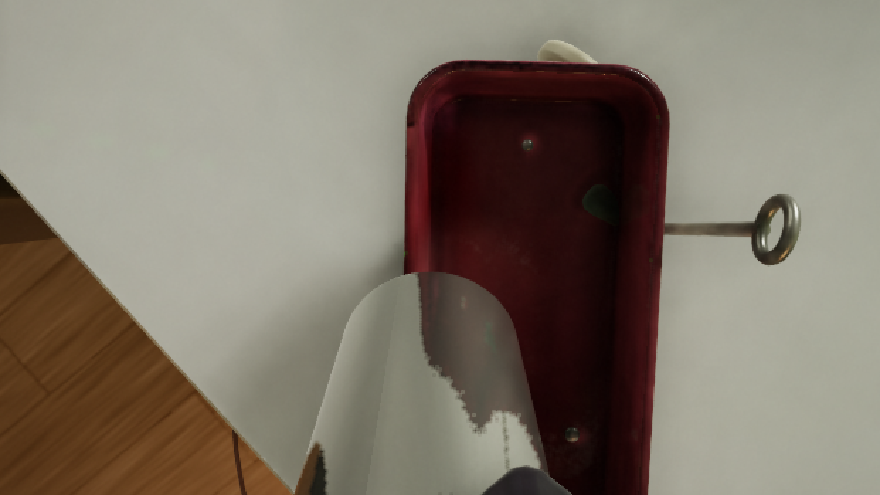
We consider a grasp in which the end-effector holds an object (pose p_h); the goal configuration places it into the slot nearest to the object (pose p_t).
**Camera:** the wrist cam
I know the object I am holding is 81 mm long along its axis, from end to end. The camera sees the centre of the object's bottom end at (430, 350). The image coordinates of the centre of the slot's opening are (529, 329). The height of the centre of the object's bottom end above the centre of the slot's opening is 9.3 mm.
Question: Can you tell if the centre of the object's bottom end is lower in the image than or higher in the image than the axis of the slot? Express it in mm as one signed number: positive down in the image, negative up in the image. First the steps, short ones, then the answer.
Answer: Leading end at (430, 350), slot at (529, 329)
Gap along the axis ≈ 9.3 mm
Pushed straight in, it lands at (433, 337)
Its miss has a component of 9.1 px down in the image
Scale that way ≈ 5.09 px/mm
Offset = 9.1 / 5.09 = 1.8 mm
Final answer: 1.8
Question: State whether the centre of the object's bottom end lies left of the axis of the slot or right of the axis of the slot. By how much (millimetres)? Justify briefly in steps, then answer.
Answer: Leading end at (430, 350), slot at (529, 329)
Gap along the axis ≈ 9.3 mm
Pushed straight in, it lands at (433, 337)
Its miss has a component of 96.5 px left
Scale that way ≈ 5.19 px/mm
Offset = 96.5 / 5.19 = 18.6 mm
Final answer: Left, 18.6 mm
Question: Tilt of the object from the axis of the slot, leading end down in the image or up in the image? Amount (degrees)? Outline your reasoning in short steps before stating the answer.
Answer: Leading end at (430, 350)
30 mm back along its center line: (426, 466)
If it were straight, that would be at (416, 413)
The difference has a component of 55.1 px down in the image
At about 7.35 px/mm, that's 55.1 / 7.35 = 7.5 mm
Its tail end leans asin(7.5 / 30) = 14° that way, so its leading end points up in the image
Final answer: Up, 14 degrees
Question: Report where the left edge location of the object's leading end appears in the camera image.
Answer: (342, 351)
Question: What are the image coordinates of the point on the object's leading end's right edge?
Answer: (517, 349)
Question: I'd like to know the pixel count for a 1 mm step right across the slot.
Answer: 5.2
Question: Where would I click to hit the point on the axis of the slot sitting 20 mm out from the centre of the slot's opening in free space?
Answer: (542, 358)
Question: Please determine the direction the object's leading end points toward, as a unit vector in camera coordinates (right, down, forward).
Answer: [-0.02, -0.34, 0.94]
